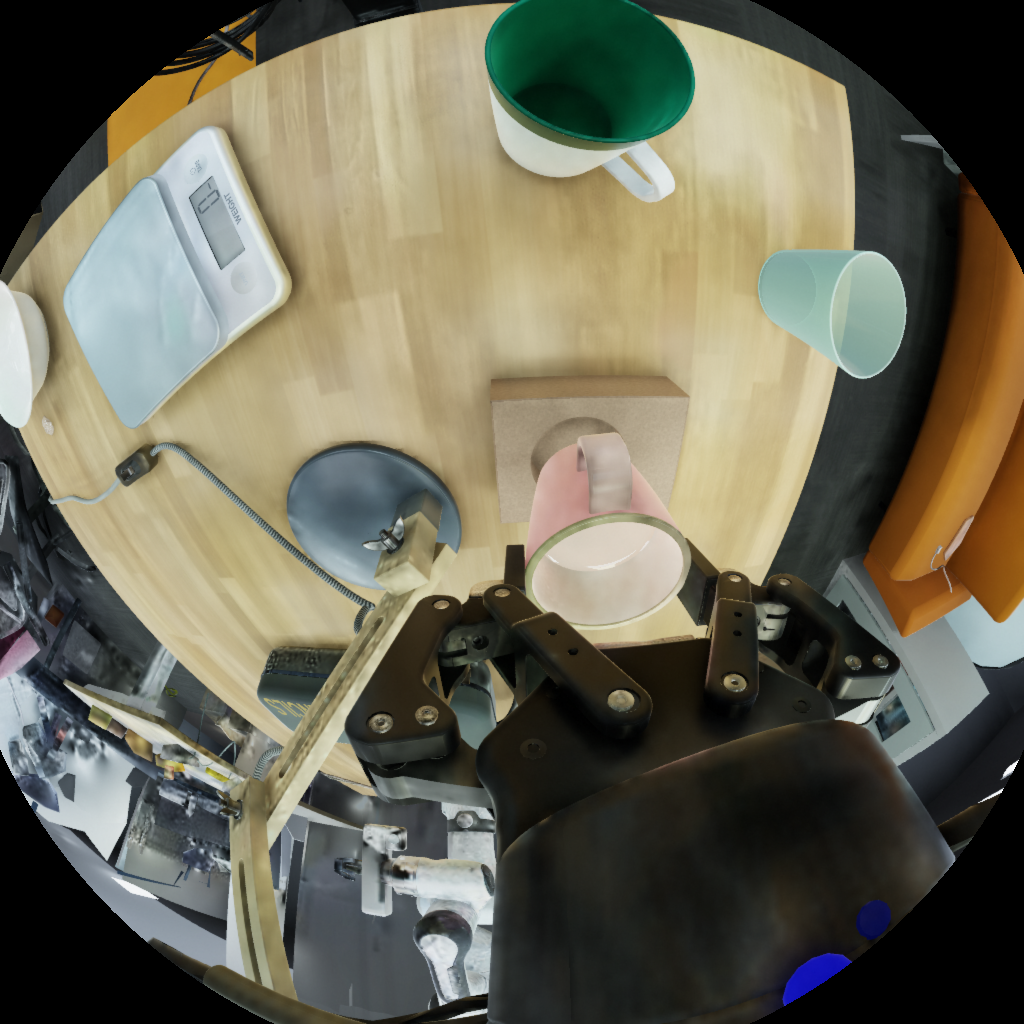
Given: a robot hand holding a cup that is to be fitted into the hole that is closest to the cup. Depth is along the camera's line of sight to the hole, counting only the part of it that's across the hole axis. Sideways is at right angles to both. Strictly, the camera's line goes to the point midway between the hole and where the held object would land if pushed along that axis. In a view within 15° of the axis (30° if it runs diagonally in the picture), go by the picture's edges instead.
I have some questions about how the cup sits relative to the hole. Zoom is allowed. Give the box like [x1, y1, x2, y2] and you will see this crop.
[460, 310, 780, 630]
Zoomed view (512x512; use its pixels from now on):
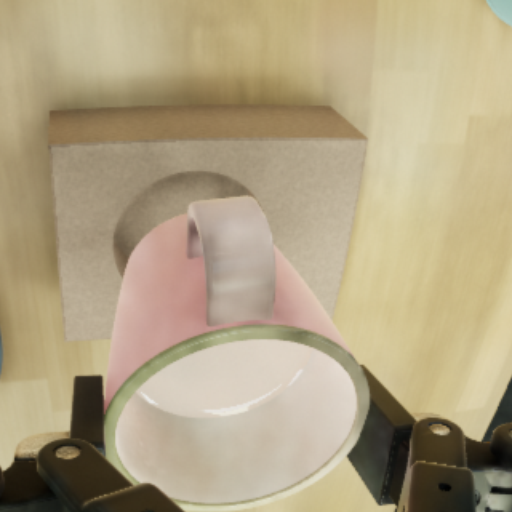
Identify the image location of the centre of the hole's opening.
[191, 243]
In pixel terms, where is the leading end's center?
[201, 277]
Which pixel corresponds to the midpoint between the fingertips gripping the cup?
[220, 393]
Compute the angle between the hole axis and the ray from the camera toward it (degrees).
32
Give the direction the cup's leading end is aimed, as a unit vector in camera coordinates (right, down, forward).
[0.01, -0.63, 0.78]
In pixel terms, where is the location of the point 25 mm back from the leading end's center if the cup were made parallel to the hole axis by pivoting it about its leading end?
[218, 325]
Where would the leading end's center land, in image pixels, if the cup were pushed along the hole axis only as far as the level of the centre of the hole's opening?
[180, 218]
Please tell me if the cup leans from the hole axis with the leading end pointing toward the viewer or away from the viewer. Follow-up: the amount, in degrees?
0°
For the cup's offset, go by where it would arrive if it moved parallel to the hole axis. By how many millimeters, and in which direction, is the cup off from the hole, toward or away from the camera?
12.2 mm toward the camera
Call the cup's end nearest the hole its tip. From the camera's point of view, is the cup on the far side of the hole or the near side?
The near side
